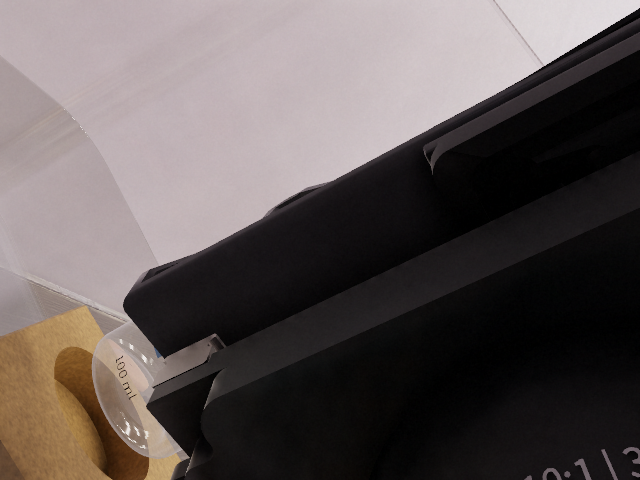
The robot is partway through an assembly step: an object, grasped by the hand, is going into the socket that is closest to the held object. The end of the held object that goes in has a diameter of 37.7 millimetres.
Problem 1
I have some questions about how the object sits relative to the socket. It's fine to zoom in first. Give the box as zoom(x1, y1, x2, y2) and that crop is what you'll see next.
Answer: zoom(0, 270, 210, 480)
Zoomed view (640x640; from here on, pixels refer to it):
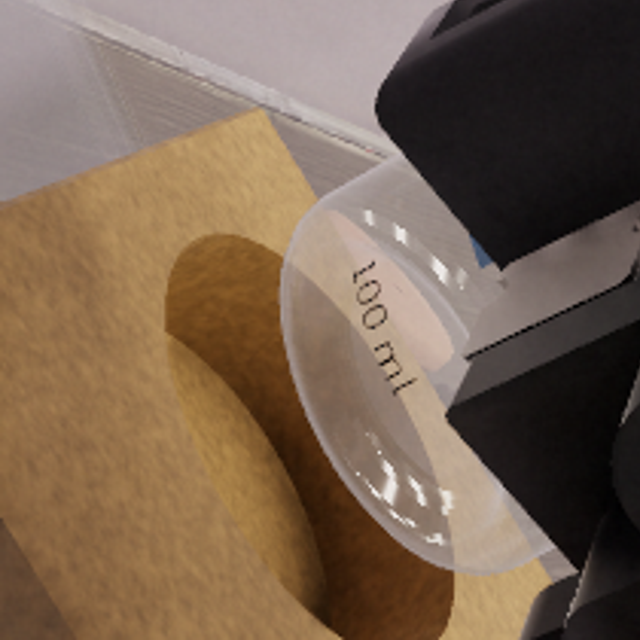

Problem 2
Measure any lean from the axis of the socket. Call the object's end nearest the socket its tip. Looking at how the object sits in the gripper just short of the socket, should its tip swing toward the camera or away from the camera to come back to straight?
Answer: Its tip should swing 8° toward the camera.

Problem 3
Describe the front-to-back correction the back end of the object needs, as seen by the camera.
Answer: Leaning away from the camera

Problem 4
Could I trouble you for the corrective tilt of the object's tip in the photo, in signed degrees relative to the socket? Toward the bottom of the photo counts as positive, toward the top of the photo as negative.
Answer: +2°

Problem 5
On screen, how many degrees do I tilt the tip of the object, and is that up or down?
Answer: 2°, down

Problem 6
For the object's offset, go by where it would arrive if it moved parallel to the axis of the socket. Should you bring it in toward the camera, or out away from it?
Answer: Out away from it
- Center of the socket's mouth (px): [319, 438]
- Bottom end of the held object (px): [406, 387]
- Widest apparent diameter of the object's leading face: 407 px
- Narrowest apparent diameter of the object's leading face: 206 px
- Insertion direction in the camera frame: [-0.86, 0.51, 0.00]
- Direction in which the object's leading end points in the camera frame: [-0.86, 0.49, 0.13]
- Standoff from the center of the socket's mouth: 9.9 mm
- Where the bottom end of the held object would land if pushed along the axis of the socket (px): [312, 443]
